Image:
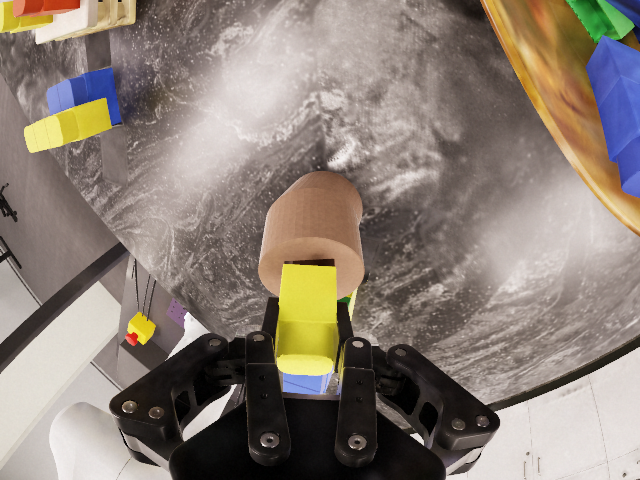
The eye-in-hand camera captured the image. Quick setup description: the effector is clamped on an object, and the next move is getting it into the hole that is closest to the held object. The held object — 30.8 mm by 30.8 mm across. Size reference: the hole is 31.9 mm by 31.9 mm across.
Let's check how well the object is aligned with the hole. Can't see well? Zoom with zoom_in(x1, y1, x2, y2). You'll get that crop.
zoom_in(190, 170, 410, 390)
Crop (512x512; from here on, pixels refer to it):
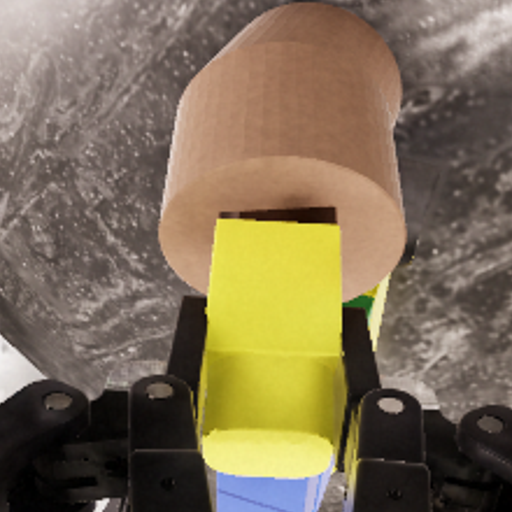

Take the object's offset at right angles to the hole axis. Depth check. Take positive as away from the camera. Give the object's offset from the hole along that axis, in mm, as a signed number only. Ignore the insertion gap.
-10.3

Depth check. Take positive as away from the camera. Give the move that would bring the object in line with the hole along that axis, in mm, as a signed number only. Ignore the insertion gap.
+10.3
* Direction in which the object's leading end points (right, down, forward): [0.02, -0.72, 0.70]
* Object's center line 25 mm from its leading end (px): [272, 339]

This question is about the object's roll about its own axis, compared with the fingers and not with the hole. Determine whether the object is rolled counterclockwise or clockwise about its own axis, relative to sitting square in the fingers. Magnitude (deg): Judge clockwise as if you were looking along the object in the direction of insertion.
2° counterclockwise

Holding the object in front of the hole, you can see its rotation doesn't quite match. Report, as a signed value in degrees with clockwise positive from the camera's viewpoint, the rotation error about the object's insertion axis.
+8 degrees
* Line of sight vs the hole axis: 52°
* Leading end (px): [276, 258]
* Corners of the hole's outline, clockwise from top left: [218, 212], [336, 205], [340, 275], [234, 280]
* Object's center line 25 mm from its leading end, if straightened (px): [275, 339]
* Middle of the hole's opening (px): [282, 245]

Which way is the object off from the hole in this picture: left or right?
left

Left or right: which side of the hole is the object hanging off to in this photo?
left
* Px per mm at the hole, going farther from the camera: 2.2
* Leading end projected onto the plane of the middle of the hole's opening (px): [276, 222]

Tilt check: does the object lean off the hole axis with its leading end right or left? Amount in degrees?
1° right
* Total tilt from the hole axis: 2°
